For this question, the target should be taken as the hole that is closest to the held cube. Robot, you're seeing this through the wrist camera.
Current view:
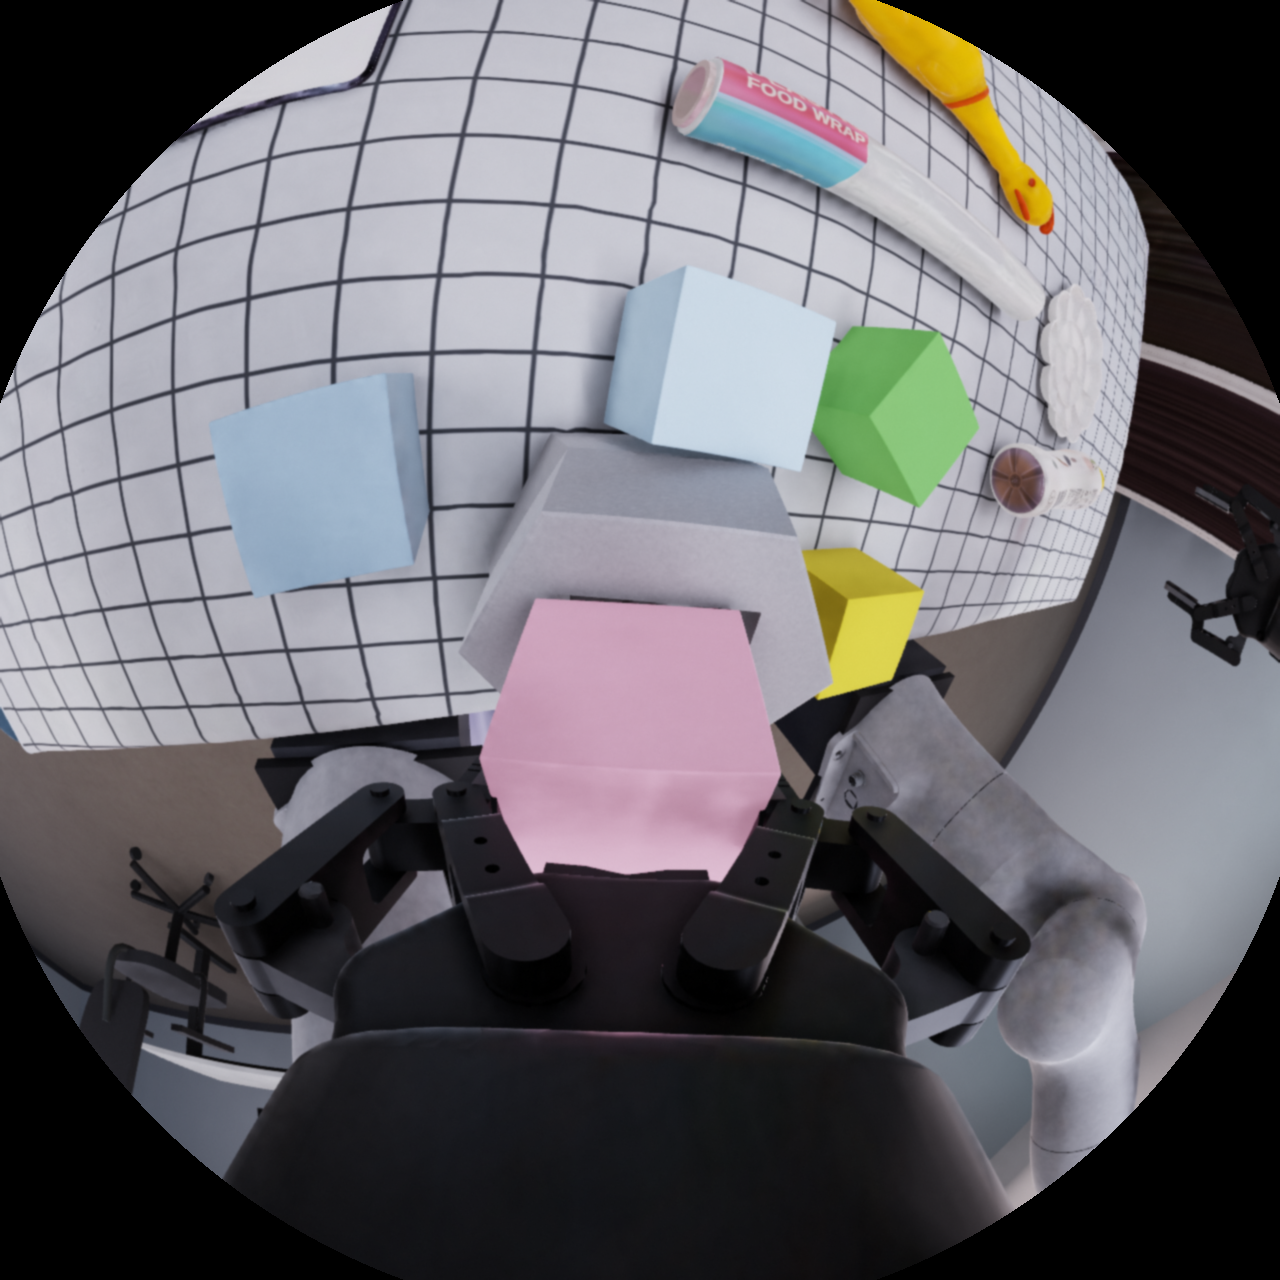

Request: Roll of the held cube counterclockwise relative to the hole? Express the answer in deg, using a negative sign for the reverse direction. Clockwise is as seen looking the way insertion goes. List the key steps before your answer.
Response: Across its leading end, its midline runs from (541, 675) to (723, 686)
Matched to the hole, that would run from (541, 673) to (723, 688)
So it's rolled about 2° counterclockwise
=> 2
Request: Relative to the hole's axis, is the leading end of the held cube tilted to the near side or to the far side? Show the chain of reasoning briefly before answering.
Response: Leading end at (632, 681)
50 mm back along its center line: (627, 789)
If it were straight, that would be at (625, 802)
The difference has a component of 10.8 px to the near side
At about 1.33 px/mm, that's 10.8 / 1.33 = 8.1 mm
Its back end leans asin(8.1 / 50) = 9° that way, so its leading end points to the far side
=> far side
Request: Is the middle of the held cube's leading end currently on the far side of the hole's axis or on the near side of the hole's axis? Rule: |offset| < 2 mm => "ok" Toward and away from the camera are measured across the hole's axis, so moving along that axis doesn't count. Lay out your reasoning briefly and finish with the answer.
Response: Leading end at (632, 681), hole at (650, 670)
Gap along the axis ≈ 10.0 mm
Pushed straight in, it lands at (634, 661)
Its miss has a component of 8.5 px to the near side
Scale that way ≈ 1.64 px/mm
Offset = 8.5 / 1.64 = 5.2 mm
=> near side
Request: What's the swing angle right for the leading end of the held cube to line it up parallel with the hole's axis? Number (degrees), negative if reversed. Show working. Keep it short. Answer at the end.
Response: Leading end at (632, 681)
50 mm back along its center line: (627, 789)
If it were straight, that would be at (625, 802)
The difference has a component of 1.8 px right
At about 3.22 px/mm, that's 1.8 / 3.22 = 0.6 mm
Its back end leans asin(0.6 / 50) = 1° that way, so its leading end points left
=> 1
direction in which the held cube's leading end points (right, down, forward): [0.02, -0.60, 0.80]
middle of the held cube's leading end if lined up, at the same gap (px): (649, 690)
